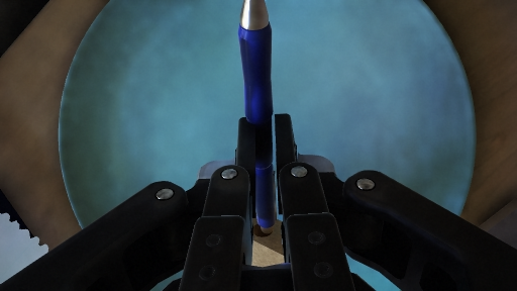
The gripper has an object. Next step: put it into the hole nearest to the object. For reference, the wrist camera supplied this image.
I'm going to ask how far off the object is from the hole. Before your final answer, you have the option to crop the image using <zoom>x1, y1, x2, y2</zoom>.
<zoom>220, 160, 330, 270</zoom>
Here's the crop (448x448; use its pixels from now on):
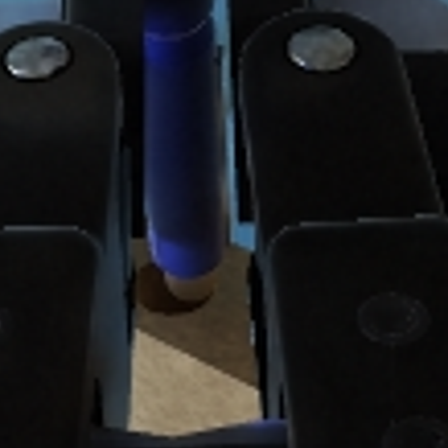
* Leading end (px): (191,282)
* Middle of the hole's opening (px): (173,284)
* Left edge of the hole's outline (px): (131,287)
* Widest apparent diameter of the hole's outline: 85 px
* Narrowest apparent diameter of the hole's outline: 60 px
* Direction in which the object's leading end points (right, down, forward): [0.05, 0.68, 0.73]
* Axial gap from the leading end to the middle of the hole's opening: 2.0 mm
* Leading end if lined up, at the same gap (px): (173,273)
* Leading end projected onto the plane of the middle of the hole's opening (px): (192,292)
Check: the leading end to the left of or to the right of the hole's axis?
Right
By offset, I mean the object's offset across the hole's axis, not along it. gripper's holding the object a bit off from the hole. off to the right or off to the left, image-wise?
to the right
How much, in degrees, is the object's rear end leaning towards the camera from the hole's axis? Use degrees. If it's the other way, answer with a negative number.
16
